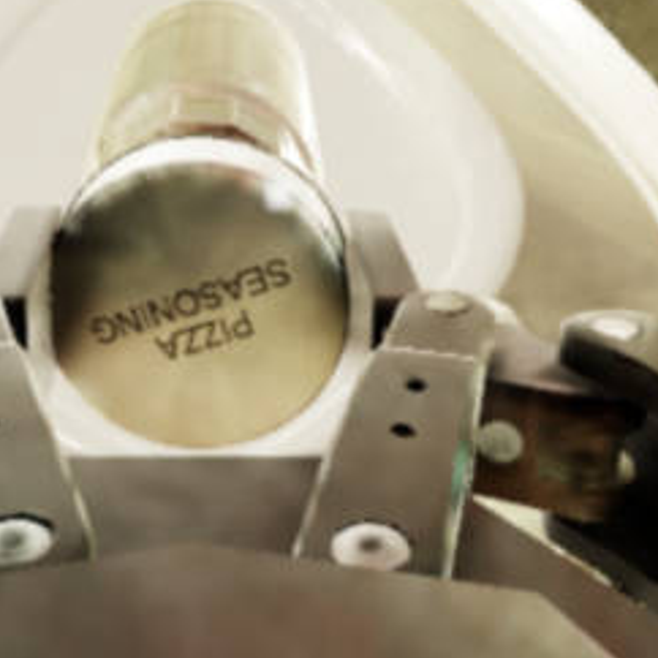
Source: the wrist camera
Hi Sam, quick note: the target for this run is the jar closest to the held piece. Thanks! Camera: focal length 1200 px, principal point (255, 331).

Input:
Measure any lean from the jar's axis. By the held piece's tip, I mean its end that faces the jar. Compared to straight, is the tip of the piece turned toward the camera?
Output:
No
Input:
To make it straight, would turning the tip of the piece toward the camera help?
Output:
Yes
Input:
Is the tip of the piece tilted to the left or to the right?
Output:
The tip is tilted to the right.
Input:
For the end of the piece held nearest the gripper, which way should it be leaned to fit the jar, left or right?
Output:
right
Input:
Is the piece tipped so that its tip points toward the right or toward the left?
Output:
Its tip points toward the right.
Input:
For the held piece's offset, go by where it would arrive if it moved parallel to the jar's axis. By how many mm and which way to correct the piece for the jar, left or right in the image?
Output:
1 mm left
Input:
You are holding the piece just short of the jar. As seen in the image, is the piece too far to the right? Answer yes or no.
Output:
Yes
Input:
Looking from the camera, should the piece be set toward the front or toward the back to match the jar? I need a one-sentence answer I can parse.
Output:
It should be set toward the front.
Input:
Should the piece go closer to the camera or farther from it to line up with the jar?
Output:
Closer
